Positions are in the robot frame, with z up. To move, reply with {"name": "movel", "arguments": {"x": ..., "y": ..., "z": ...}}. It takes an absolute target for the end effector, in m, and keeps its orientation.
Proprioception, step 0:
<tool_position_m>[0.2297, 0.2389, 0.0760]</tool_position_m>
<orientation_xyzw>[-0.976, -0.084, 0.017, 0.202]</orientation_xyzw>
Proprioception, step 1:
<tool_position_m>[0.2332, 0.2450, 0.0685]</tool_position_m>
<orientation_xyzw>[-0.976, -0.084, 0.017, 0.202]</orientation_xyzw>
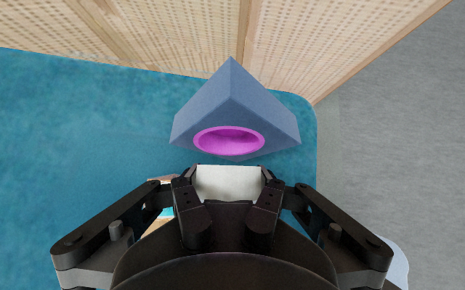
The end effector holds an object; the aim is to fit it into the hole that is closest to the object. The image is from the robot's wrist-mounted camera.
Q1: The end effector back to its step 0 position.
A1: {"name": "movel", "arguments": {"x": 0.2297, "y": 0.2389, "z": 0.0760}}

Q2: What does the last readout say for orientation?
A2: [-0.976, -0.084, 0.017, 0.202]

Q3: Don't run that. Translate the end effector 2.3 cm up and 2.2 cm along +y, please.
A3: {"name": "movel", "arguments": {"x": 0.2332, "y": 0.2670, "z": 0.0915}}
